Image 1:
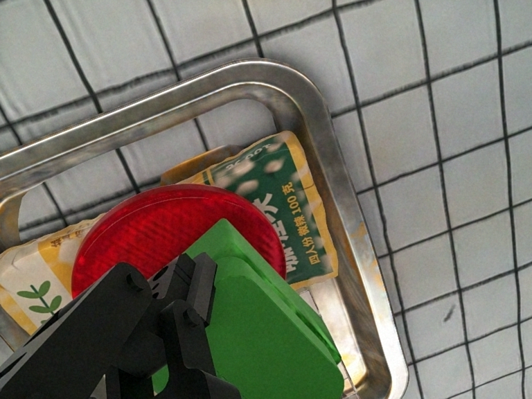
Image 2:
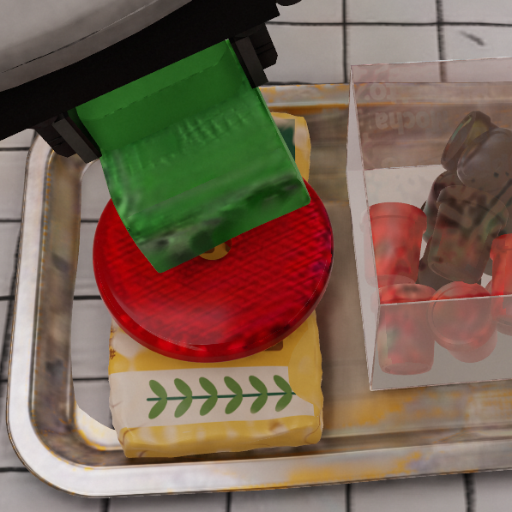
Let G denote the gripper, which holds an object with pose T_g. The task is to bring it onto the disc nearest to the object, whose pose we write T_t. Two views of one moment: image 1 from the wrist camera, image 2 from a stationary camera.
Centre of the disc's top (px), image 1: [182, 288]
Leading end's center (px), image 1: [219, 319]
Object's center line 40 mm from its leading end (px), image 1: [228, 368]
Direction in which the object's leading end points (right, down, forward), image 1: [-0.17, -0.21, 0.96]
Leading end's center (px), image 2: [212, 179]
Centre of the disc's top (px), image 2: [211, 243]
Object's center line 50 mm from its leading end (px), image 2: [166, 101]
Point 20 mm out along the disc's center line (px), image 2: [207, 218]
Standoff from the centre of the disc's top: 27.6 mm
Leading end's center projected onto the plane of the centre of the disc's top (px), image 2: [217, 215]
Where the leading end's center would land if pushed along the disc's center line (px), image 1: [210, 281]
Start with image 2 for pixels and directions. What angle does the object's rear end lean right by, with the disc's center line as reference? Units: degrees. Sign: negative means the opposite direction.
-14
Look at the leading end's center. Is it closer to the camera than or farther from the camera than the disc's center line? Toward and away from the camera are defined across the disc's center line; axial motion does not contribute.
Farther
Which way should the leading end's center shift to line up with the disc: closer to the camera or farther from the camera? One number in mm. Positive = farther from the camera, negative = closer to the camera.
-12.8
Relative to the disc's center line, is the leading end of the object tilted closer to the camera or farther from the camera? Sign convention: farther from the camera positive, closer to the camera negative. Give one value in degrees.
-5
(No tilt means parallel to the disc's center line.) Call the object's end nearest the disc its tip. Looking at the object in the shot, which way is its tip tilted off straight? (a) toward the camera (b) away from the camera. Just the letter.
a
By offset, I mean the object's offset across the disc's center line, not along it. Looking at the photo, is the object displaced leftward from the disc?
No
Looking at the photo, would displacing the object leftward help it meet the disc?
Yes
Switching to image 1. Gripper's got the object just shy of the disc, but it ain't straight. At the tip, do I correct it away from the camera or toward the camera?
Toward
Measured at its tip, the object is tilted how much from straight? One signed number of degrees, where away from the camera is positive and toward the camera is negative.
+15°
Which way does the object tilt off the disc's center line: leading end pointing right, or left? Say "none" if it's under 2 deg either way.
none
